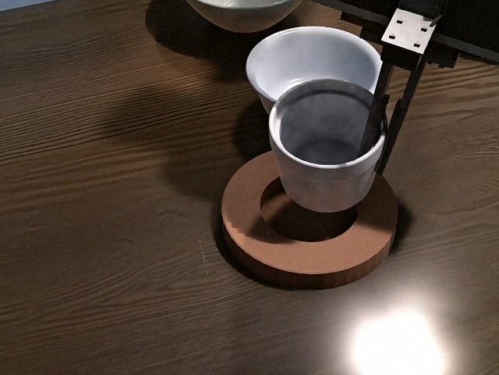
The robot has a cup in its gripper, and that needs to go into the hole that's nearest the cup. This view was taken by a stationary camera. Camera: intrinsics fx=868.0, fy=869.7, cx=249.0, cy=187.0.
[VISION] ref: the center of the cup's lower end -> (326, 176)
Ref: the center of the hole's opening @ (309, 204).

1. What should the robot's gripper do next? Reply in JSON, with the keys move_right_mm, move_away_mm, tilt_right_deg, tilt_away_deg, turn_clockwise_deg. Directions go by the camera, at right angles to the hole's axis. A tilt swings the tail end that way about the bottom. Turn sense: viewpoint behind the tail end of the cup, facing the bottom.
{"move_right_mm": -12.0, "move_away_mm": -14.1, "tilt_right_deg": 2, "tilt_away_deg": 8, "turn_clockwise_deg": 0}
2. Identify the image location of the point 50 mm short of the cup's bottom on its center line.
(327, 135)
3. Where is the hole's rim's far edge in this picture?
(311, 169)
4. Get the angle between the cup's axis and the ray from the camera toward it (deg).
37°
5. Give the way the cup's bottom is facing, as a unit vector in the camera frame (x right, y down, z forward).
[0.06, 0.59, 0.80]
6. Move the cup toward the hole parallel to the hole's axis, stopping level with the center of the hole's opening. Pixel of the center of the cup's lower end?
(325, 192)
